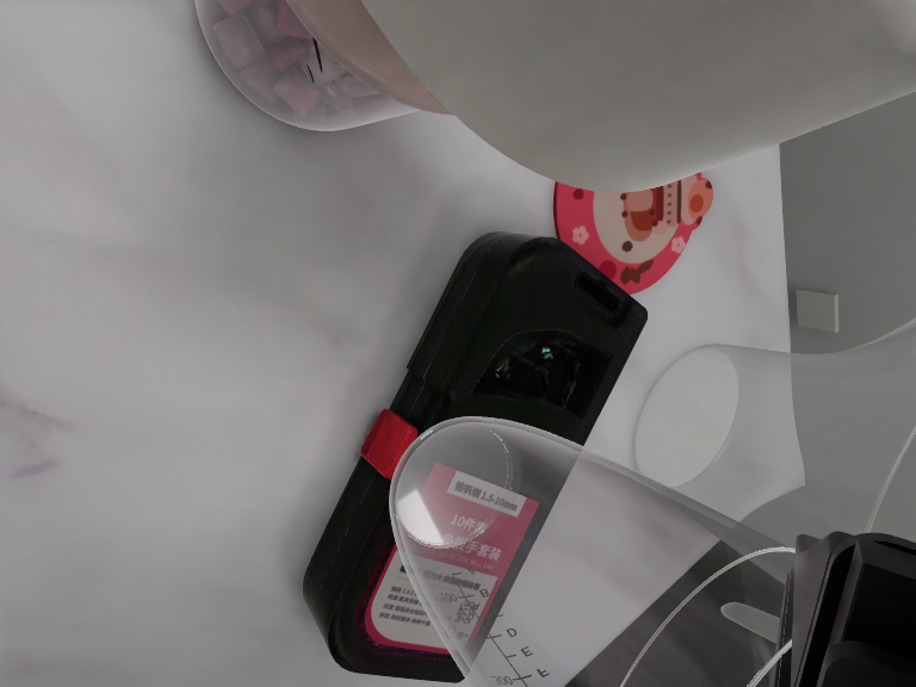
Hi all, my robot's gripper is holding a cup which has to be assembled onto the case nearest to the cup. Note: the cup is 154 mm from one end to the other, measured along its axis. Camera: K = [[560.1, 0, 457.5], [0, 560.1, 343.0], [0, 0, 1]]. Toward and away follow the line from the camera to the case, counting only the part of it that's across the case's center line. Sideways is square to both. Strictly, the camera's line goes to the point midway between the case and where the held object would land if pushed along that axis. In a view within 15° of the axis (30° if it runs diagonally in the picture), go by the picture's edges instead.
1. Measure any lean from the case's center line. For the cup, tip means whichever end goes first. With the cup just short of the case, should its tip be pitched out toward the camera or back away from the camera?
Out toward the camera
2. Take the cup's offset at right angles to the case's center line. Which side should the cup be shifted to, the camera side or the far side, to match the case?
The far side, 21.1 mm.
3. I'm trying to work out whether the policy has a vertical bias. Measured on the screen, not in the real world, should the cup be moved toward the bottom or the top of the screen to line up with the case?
Top
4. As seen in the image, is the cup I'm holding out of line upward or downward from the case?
downward
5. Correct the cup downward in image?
No
